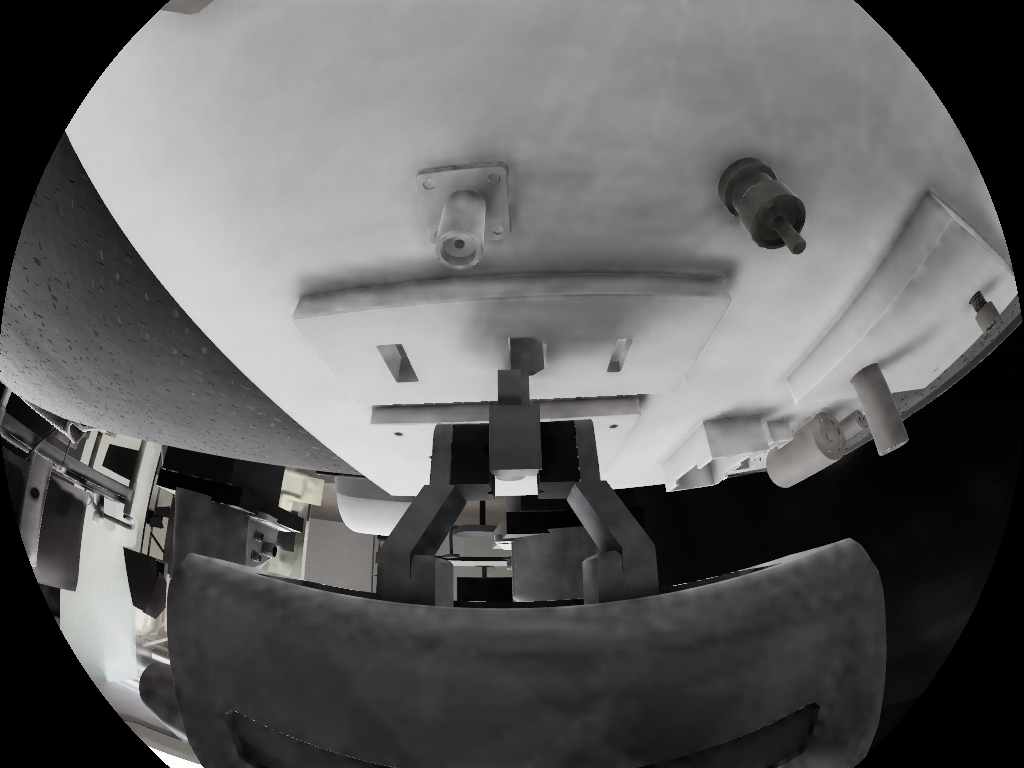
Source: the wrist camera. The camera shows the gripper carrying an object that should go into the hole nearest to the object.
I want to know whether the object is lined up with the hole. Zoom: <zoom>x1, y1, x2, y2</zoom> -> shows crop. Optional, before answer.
<zoom>350, 320, 580, 550</zoom>
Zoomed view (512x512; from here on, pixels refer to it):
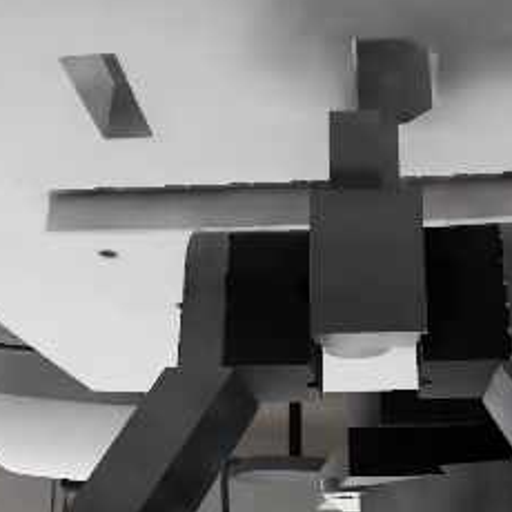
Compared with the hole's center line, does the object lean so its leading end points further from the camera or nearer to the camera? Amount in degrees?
Nearer, 12°
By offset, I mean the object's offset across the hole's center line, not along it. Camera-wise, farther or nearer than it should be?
Farther
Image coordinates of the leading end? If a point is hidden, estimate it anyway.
[363, 134]
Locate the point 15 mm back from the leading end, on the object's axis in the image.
[365, 251]
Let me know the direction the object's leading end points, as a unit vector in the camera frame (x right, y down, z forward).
[-0.02, -0.94, 0.33]
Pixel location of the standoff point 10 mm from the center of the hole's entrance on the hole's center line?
[398, 154]
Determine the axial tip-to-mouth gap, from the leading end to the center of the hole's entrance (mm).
5.2 mm
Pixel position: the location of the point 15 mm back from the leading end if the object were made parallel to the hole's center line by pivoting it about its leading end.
[366, 243]
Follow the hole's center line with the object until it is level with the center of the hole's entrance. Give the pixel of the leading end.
[362, 100]
